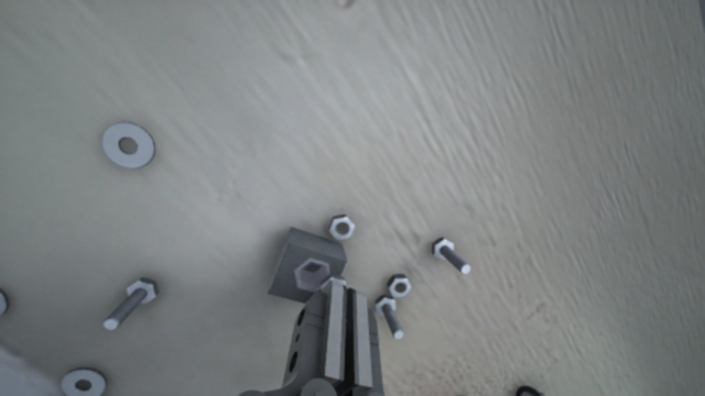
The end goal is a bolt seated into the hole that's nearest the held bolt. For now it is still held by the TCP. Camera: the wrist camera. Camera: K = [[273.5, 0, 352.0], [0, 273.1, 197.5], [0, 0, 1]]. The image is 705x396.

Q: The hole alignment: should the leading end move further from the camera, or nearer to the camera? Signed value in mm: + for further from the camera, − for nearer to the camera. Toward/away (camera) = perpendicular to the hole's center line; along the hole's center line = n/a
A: -6

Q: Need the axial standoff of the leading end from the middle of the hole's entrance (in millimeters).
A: 2 mm

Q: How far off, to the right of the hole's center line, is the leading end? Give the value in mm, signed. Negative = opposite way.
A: 9

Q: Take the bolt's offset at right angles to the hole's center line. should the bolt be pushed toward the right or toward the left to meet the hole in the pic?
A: toward the left

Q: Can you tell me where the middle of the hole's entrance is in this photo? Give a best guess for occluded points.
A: (313, 275)

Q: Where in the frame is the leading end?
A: (332, 284)

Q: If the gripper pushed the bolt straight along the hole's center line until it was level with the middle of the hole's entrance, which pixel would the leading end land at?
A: (332, 282)

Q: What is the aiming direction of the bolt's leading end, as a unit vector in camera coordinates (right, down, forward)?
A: [-0.20, -0.26, 0.94]
